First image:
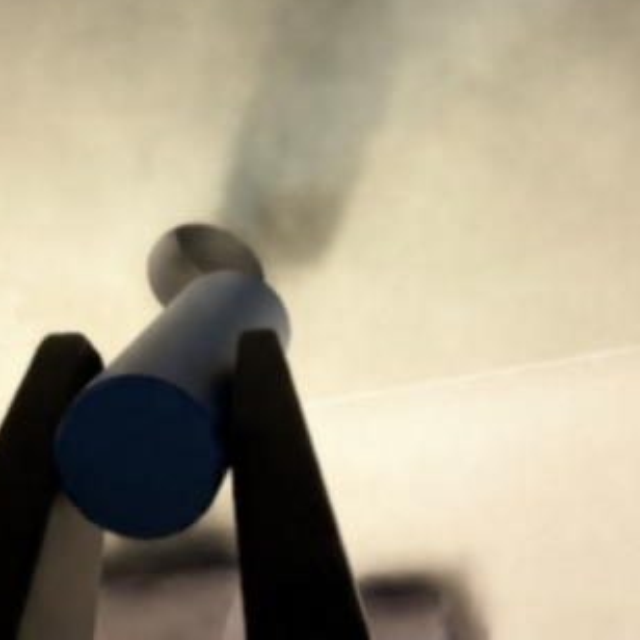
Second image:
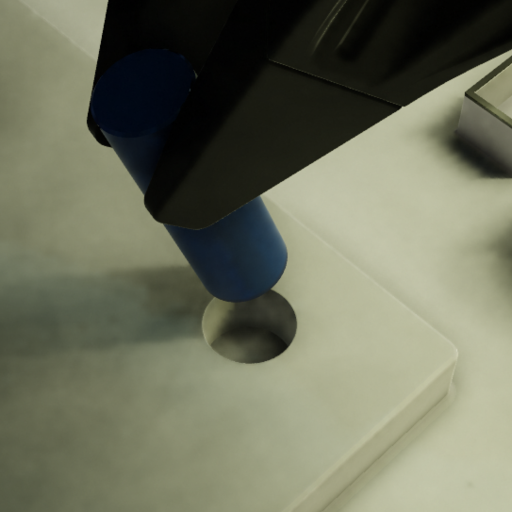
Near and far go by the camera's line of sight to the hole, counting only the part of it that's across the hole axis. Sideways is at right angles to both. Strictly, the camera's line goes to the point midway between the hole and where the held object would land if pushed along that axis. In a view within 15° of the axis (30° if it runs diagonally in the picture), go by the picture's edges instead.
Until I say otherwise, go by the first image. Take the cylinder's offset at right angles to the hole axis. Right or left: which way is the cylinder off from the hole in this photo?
It's off to the right.
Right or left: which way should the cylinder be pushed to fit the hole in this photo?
It should be pushed to the left.
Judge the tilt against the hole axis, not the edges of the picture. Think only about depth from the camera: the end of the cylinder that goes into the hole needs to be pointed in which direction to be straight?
Toward the camera
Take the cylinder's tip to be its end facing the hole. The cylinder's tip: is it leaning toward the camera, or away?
away
